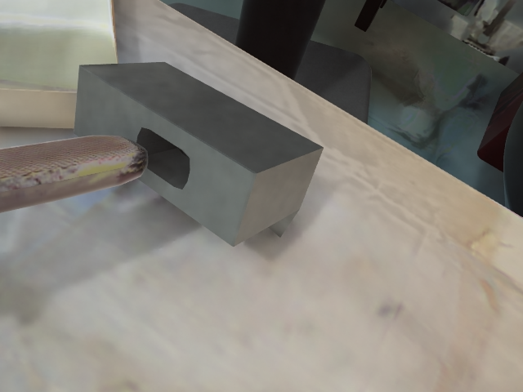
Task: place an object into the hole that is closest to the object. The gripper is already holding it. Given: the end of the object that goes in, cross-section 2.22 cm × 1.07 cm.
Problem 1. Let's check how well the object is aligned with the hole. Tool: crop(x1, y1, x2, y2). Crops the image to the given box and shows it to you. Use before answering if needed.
crop(0, 20, 230, 250)
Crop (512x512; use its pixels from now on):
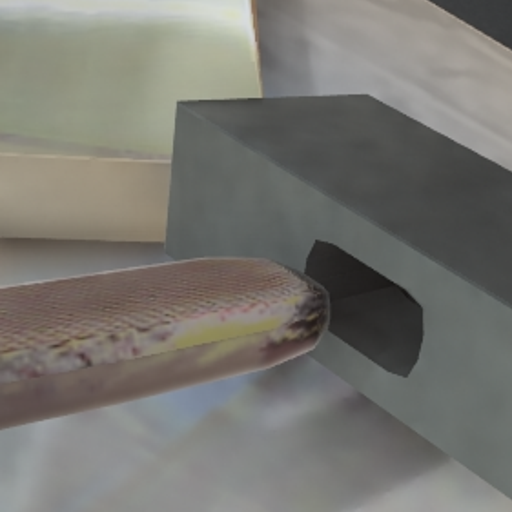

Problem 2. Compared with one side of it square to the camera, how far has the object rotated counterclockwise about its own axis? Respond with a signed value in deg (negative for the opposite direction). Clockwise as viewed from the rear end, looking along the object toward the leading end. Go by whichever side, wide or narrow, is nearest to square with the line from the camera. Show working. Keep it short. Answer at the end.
Across its leading end, its midline runs from (311, 322) to (311, 274)
Square to the camera, that would run from (316, 324) to (305, 272)
So it's rolled about 25° clockwise
=> -25

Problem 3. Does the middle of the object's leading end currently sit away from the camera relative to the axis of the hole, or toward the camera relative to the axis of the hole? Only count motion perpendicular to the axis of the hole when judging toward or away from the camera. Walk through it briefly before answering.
Leading end at (311, 298), hole at (360, 308)
Gap along the axis ≈ 9.1 mm
Pushed straight in, it lands at (358, 287)
Its miss has a component of 3.0 px toward the camera
Scale that way ≈ 4.38 px/mm
Offset = 3.0 / 4.38 = 0.7 mm
=> toward

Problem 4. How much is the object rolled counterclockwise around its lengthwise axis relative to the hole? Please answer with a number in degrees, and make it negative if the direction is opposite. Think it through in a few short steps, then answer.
Across its leading end, its midline runs from (311, 322) to (311, 274)
Matched to the hole, that would run from (308, 321) to (313, 275)
So it's rolled about 9° counterclockwise
=> 9

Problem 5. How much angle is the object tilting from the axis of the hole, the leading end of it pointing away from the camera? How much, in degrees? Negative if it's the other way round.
-12

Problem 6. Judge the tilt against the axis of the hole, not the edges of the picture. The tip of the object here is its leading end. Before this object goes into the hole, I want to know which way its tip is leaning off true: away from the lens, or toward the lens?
Toward the lens

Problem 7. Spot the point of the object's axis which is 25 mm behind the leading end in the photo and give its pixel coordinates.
(134, 328)

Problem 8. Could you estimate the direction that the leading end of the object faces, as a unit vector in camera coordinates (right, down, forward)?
[0.73, -0.22, 0.64]
